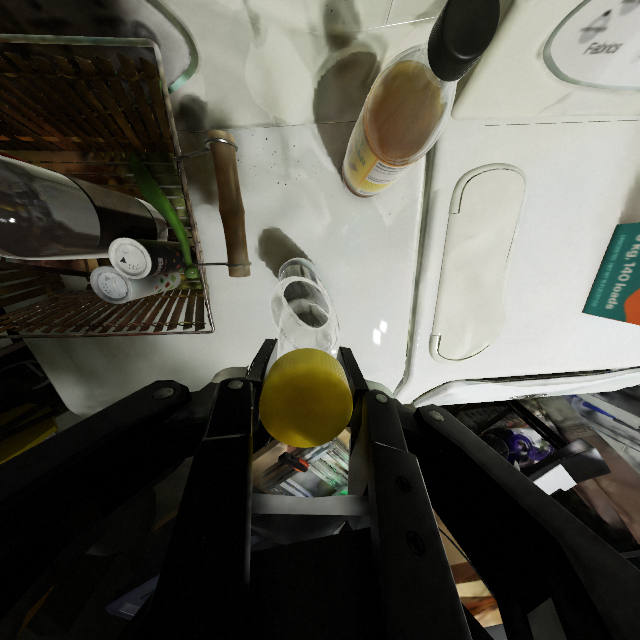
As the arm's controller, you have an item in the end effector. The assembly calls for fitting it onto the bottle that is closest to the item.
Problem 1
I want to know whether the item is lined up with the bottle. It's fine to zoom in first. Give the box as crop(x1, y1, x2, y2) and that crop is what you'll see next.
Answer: crop(240, 300, 380, 440)
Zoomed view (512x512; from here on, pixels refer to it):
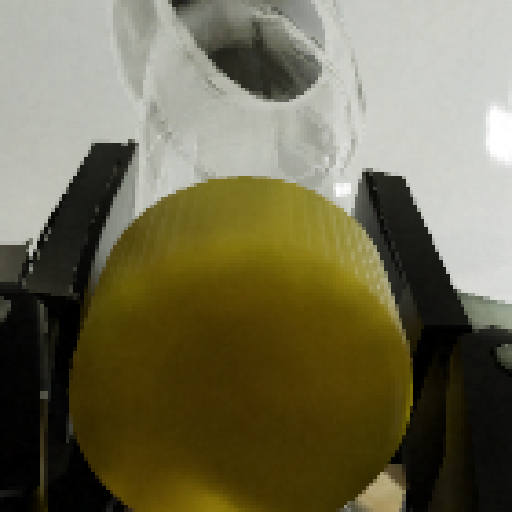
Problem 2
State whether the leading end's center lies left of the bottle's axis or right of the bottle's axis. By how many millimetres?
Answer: Right, 0.2 mm
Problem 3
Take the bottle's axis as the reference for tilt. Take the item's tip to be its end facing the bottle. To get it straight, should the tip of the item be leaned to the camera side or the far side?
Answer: Lean it 3° to the camera side.
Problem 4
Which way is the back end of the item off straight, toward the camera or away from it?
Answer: Toward the camera, by 3°.
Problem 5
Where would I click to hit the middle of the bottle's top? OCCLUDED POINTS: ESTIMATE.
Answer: [243, 261]
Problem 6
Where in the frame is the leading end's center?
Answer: [244, 309]
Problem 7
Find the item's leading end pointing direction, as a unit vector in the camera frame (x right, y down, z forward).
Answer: [-0.06, -0.26, 0.96]
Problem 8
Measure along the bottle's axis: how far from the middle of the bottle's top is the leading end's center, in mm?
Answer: 11.1 mm
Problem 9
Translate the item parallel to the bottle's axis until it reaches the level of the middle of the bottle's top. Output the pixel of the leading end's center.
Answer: [245, 256]
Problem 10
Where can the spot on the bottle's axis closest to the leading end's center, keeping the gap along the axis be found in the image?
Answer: [242, 314]
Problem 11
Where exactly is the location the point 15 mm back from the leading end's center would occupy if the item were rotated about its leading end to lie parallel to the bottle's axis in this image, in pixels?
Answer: [242, 404]
